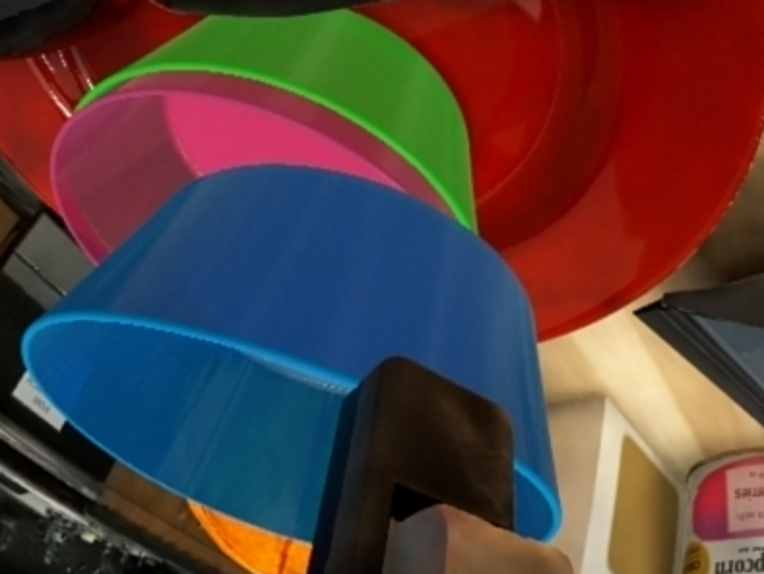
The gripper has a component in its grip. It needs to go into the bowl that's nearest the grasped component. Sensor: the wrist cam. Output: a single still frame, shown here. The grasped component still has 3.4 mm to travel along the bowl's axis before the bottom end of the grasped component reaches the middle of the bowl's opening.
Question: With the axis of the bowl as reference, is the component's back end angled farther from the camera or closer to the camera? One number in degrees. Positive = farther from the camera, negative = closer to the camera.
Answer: -1

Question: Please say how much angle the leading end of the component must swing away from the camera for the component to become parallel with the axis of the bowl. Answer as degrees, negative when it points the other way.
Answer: -1

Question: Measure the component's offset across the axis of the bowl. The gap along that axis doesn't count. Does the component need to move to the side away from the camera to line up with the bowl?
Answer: Yes

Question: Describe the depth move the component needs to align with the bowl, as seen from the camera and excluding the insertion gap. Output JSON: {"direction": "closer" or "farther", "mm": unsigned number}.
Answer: {"direction": "farther", "mm": 10}

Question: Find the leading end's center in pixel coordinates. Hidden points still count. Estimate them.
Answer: (338, 299)

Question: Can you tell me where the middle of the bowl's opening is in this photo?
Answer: (246, 268)

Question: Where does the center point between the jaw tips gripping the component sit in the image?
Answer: (430, 403)

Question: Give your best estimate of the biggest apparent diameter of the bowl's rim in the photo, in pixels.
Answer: 439 px

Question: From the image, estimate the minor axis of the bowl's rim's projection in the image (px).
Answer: 237 px

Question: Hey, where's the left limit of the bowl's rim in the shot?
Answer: (57, 178)

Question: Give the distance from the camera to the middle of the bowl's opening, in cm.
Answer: 17.8 cm

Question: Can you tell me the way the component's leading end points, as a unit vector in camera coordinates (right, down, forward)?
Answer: [0.26, -0.67, 0.69]

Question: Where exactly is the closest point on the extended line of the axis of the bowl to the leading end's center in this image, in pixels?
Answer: (241, 278)

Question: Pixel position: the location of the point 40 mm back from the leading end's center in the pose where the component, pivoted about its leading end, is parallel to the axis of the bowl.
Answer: (284, 443)

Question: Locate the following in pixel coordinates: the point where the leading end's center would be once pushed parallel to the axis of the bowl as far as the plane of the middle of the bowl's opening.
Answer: (342, 288)
